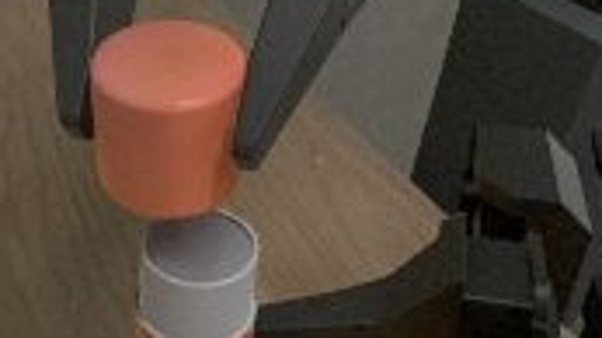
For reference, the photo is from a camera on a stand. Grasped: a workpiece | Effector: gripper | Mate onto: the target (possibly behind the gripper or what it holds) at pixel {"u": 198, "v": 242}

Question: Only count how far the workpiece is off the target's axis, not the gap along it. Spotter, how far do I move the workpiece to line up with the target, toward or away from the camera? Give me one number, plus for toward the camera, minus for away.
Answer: +2 mm
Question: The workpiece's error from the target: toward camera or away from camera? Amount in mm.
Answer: Away from camera, 2 mm.
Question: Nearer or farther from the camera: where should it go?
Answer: nearer
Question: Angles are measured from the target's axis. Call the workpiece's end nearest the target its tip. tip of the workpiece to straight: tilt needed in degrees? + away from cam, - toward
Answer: -6°
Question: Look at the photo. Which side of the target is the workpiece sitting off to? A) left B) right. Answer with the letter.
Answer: A
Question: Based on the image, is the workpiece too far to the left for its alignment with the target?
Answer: Yes
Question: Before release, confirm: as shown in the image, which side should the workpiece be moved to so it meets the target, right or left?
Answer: Right
